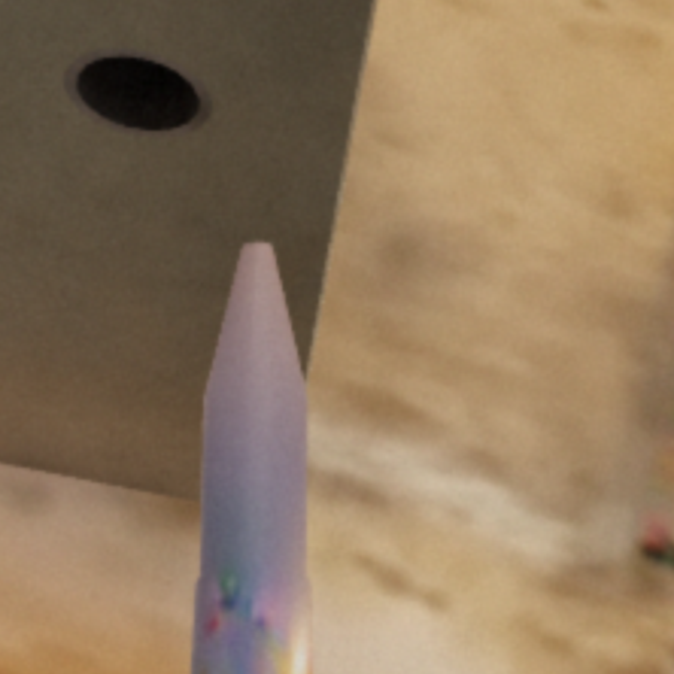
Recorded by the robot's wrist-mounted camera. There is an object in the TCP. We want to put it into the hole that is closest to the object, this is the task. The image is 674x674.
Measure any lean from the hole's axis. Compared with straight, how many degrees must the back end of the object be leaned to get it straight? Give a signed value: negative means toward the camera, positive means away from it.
-13°
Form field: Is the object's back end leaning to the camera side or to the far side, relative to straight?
The back end leans 13° to the far side.
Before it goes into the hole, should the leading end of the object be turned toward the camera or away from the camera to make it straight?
away
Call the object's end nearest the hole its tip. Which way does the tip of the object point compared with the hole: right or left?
Left
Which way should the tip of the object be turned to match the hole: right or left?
Right
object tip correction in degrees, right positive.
11
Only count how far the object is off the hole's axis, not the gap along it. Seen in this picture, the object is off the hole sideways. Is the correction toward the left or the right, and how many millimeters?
Toward the left, 10.0 mm
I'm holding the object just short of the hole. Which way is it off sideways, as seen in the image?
Right.
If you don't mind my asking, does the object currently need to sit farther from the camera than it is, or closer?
closer
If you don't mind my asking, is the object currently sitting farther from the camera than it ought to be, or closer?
farther
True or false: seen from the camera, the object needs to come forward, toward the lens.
True
